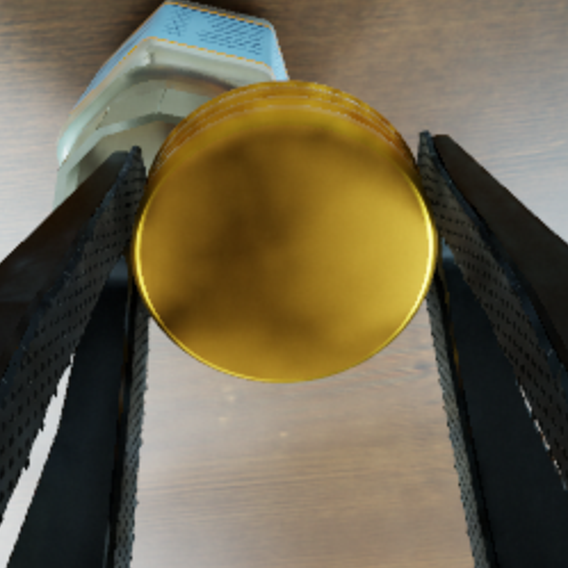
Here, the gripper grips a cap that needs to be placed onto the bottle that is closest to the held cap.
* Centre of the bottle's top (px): (167, 216)
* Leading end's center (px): (284, 211)
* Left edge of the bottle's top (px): (50, 203)
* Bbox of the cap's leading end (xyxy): [143, 78, 423, 331]
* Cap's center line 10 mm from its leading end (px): (285, 252)
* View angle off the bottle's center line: 36.5°
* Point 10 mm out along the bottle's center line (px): (155, 260)
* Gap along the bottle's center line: 4 mm
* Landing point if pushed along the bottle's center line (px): (284, 194)
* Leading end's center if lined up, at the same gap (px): (162, 234)
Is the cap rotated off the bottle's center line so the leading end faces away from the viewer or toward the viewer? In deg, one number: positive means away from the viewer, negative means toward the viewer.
4.4
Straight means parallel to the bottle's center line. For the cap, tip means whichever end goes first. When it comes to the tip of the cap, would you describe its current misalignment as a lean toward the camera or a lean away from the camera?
Away
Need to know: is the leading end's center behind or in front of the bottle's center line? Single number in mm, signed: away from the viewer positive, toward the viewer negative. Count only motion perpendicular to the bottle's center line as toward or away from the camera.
-6
